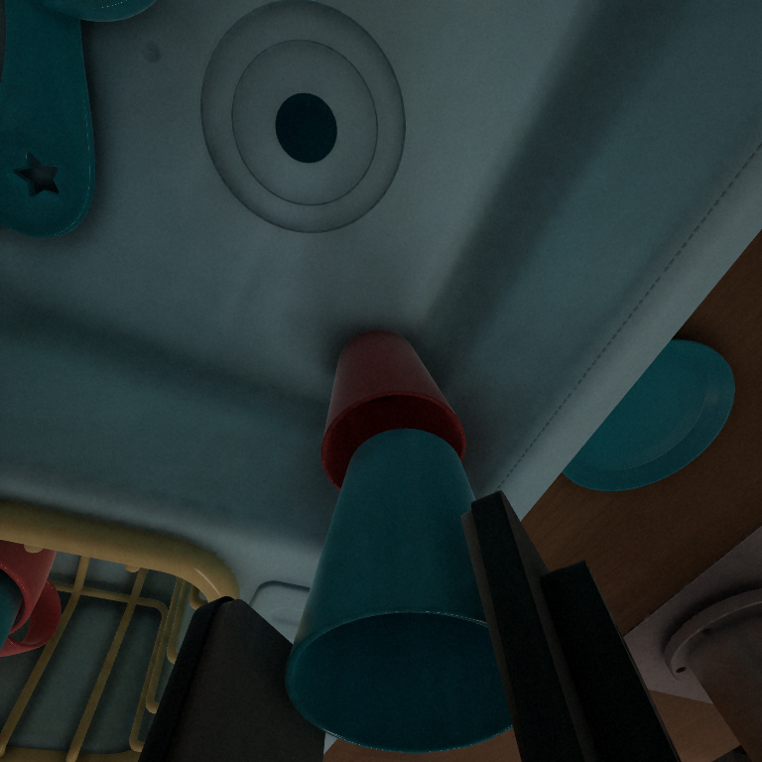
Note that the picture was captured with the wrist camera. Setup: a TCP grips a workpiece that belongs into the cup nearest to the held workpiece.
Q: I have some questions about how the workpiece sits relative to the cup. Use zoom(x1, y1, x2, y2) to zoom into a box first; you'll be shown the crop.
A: zoom(250, 322, 690, 762)
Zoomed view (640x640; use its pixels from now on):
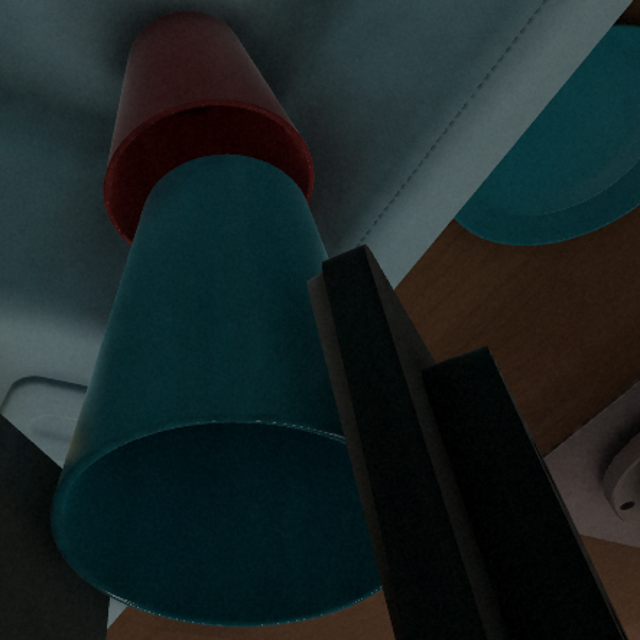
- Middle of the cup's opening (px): (210, 191)
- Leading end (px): (225, 223)
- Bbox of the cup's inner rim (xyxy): [110, 107, 308, 263]
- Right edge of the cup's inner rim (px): (308, 171)
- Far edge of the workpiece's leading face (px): (237, 285)
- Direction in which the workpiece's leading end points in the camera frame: [0.03, -0.47, 0.88]
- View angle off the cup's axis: 40 degrees
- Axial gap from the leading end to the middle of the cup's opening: 0.0092 m
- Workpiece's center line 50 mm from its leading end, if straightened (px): (285, 511)
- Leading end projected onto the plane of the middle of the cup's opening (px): (218, 191)
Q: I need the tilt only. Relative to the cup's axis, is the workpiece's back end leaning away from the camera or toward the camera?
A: Toward
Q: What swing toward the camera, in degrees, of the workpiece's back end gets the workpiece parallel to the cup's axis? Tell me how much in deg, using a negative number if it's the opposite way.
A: -3
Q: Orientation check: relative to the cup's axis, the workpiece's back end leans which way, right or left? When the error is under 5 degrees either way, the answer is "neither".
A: Left
